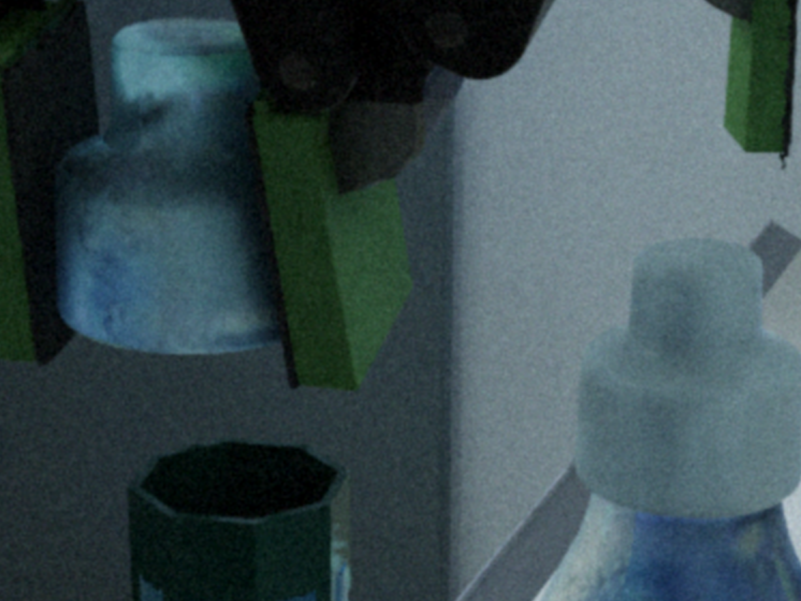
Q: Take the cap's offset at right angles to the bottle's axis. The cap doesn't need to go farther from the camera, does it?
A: Yes, it does.
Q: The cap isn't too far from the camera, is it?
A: No, it isn't.
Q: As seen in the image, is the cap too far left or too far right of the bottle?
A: Too far left
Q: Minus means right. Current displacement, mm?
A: 4.9 mm
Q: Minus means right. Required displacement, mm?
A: -4.9 mm
